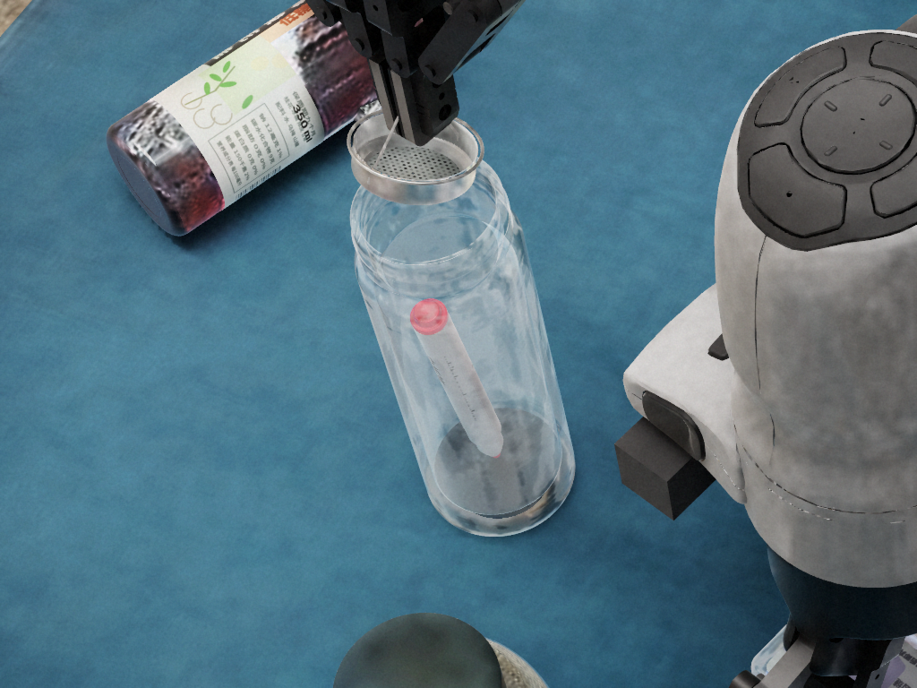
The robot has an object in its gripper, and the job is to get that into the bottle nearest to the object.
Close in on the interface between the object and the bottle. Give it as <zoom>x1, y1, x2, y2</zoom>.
<zoom>270, 30, 570, 330</zoom>
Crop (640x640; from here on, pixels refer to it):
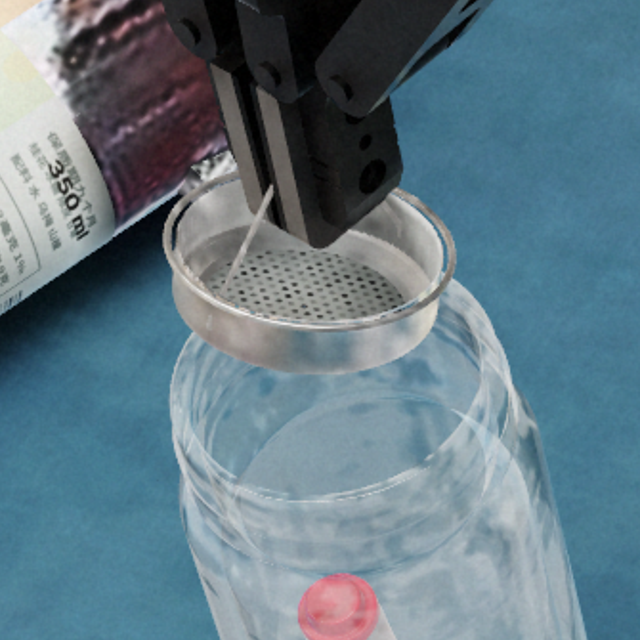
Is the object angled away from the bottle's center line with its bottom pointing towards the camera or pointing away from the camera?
towards
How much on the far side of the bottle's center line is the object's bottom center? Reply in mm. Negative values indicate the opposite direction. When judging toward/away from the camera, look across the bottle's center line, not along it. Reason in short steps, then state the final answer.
Bottom at [304, 308], bottle at [332, 374]
Gap along the axis ≈ 13.7 mm
Pushed straight in, it lands at [318, 358]
Its miss has a component of 19.2 px away from the camera
Scale that way ≈ 4.21 px/mm
Offset = 19.2 / 4.21 = 4.6 mm
Final answer: 4.6
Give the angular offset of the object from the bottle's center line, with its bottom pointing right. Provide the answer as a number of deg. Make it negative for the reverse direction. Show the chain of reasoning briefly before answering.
Bottom at [304, 308]
10 mm back along its center line: [308, 261]
If it were straight, that would be at [293, 270]
The difference has a component of 17.1 px right
At about 5.76 px/mm, that's 17.1 / 5.76 = 3.0 mm
Its top leans asin(3.0 / 10) = 17° that way, so its bottom points left
Final answer: -17
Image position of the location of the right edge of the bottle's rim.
[478, 333]
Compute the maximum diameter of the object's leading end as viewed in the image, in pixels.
251 px
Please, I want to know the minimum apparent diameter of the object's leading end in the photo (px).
141 px
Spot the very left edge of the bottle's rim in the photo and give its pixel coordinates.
[186, 415]
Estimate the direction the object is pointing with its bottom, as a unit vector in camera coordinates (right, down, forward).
[-0.09, 0.78, 0.62]
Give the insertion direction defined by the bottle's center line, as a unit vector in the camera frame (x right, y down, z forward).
[0.17, 0.59, 0.79]
